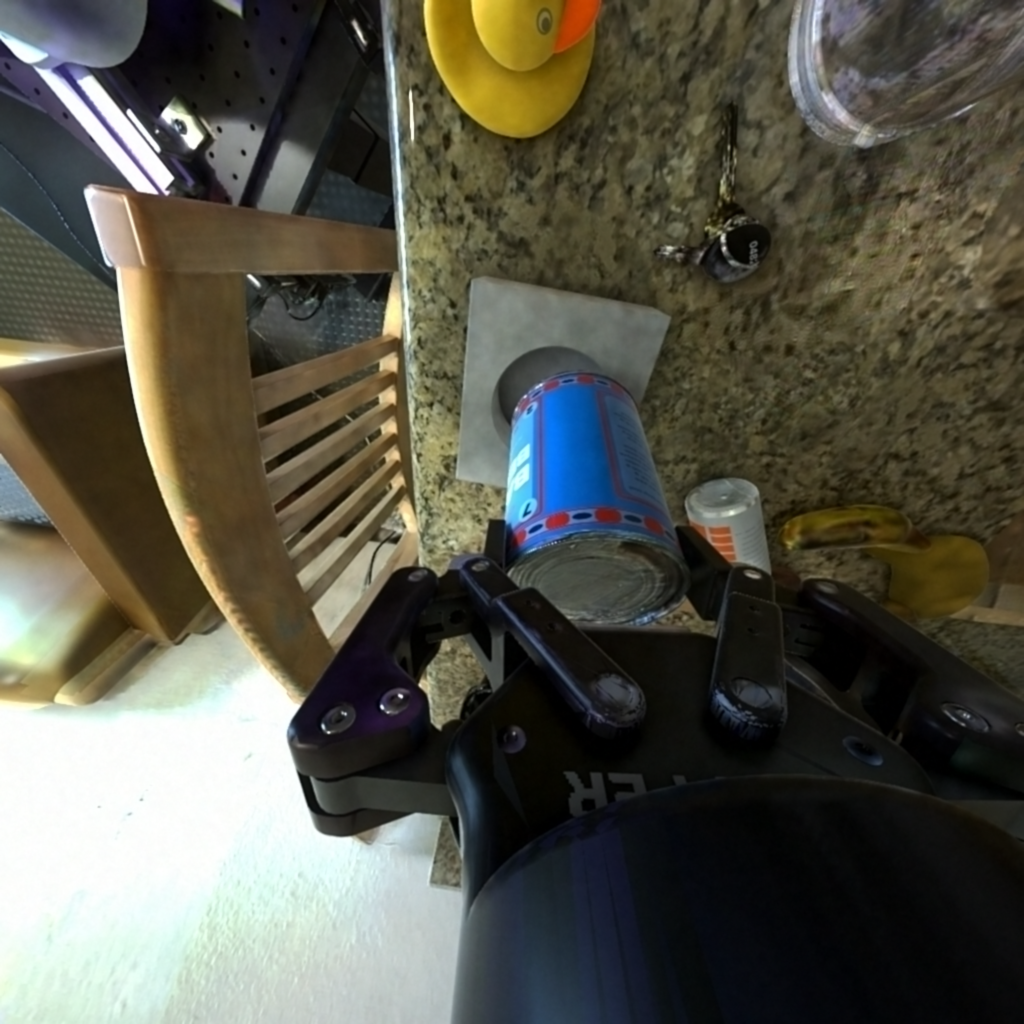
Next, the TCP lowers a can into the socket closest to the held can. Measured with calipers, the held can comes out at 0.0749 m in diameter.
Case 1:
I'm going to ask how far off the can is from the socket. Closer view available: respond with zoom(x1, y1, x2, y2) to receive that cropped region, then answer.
zoom(390, 250, 810, 670)
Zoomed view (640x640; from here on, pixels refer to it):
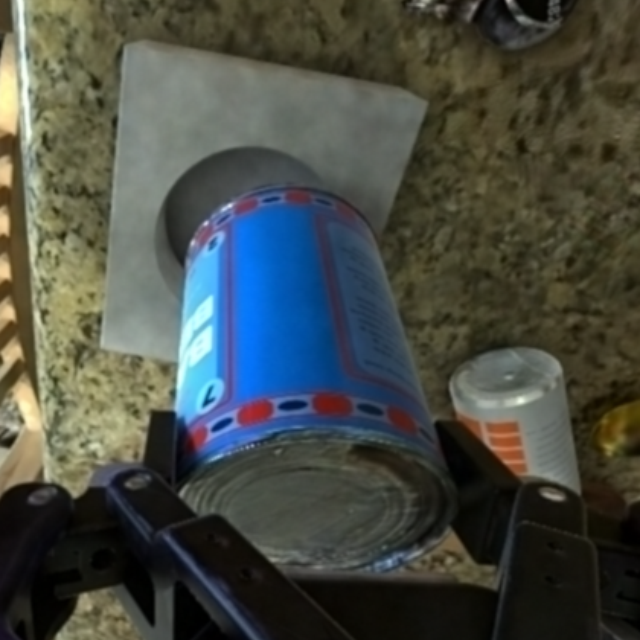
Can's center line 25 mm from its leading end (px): x=284, y=313
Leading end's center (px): x=280, y=273
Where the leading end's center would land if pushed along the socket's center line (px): x=278, y=259
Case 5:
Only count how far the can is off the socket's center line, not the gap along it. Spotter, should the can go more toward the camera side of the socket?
Yes
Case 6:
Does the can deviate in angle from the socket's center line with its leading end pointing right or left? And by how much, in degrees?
1 degree left
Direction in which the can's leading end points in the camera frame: [0.05, -0.74, 0.67]
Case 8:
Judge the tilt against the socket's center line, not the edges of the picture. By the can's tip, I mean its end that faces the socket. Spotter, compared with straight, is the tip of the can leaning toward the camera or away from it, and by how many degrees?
Toward the camera, 14°
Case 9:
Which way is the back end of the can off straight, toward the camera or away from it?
Away from the camera, by 14°.
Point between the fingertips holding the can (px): x=296, y=431
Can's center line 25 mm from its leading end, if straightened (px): x=282, y=299
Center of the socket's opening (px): x=246, y=246
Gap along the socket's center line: 15 mm
